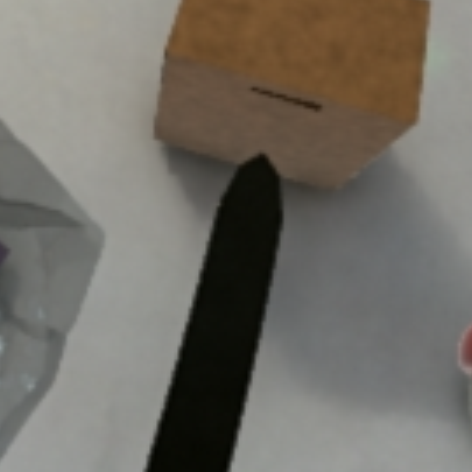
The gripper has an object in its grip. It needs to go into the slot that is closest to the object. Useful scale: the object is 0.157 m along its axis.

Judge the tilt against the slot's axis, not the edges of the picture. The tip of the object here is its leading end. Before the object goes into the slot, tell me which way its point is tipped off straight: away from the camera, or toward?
Away

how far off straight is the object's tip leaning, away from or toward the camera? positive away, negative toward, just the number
+8.1°

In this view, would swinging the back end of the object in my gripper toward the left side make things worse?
No

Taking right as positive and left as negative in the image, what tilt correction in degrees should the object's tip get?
1.6°

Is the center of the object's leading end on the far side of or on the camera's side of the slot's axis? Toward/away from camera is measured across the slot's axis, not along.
camera's side
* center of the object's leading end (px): (263, 152)
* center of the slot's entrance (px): (285, 99)
